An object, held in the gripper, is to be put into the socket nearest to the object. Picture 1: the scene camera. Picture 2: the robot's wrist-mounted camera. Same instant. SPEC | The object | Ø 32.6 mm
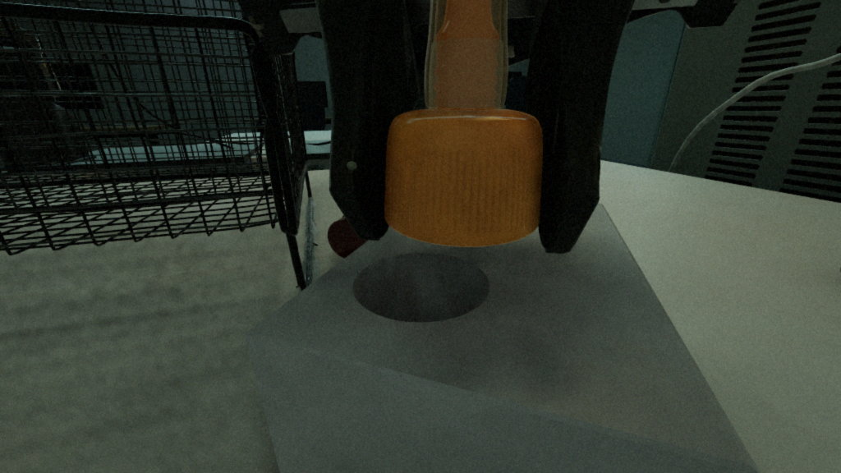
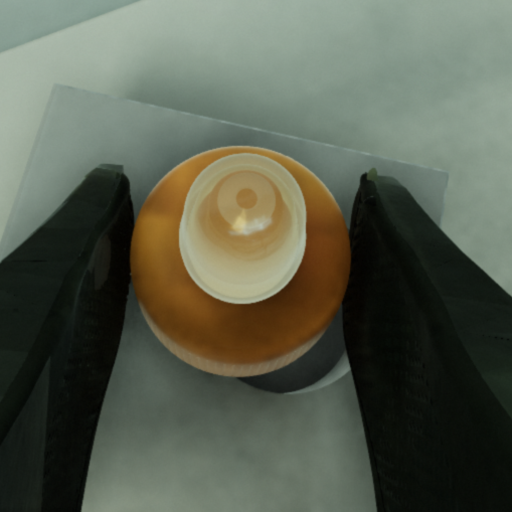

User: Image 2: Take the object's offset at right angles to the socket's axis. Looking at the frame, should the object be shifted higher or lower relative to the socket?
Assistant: Lower
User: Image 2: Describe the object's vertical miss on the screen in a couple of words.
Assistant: Too far up
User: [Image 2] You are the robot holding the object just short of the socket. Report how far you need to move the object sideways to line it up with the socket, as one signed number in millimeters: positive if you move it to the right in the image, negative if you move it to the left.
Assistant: +8.9 mm
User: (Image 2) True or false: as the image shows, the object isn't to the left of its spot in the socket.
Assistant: False
